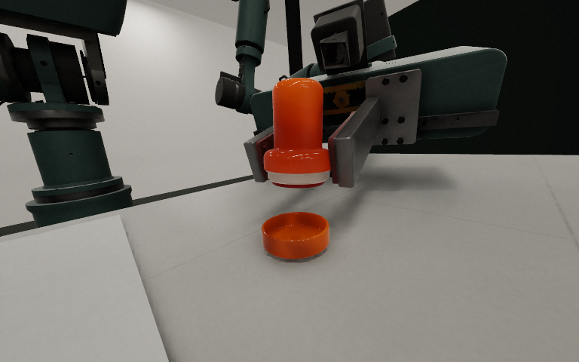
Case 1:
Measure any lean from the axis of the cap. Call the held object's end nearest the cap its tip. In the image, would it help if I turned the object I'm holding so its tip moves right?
Yes
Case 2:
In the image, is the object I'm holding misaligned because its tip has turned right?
No
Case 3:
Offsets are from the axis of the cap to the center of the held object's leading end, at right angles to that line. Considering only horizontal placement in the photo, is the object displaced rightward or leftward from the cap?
It's displaced rightward.
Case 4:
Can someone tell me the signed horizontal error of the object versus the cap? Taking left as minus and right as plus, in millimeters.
+2.3 mm
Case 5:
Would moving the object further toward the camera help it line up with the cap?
Yes
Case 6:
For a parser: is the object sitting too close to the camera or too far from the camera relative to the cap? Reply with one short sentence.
It is too far from the camera.
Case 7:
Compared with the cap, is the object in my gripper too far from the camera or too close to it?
It's too far from the camera.
